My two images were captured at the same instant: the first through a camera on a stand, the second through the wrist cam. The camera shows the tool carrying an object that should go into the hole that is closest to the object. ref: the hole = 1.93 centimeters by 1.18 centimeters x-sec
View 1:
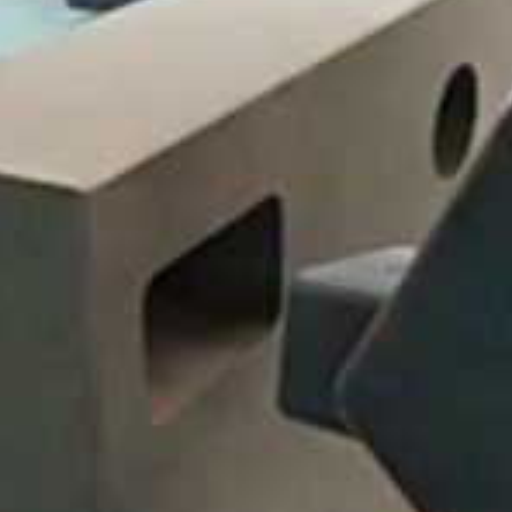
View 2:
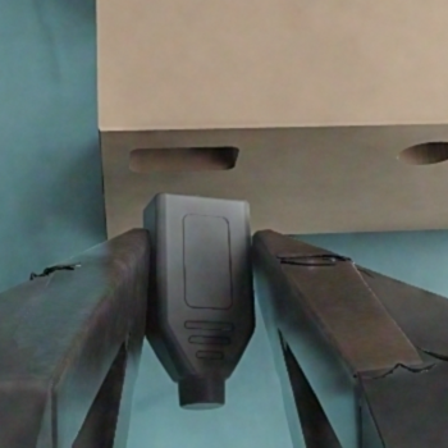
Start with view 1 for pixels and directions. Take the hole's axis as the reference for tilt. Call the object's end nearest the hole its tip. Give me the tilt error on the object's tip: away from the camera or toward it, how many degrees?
Away from the camera, 2°
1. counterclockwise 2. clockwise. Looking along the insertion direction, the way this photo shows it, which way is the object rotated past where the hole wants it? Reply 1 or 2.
2
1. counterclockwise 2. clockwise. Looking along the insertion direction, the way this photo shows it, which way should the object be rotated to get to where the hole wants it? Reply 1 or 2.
1
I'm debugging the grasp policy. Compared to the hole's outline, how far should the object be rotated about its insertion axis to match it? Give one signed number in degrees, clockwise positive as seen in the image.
-15°
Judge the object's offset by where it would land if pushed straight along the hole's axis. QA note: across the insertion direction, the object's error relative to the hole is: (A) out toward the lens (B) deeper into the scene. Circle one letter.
B
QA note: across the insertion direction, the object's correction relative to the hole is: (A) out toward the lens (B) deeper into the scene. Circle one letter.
A
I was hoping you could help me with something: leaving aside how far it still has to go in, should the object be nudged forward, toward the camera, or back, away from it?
forward
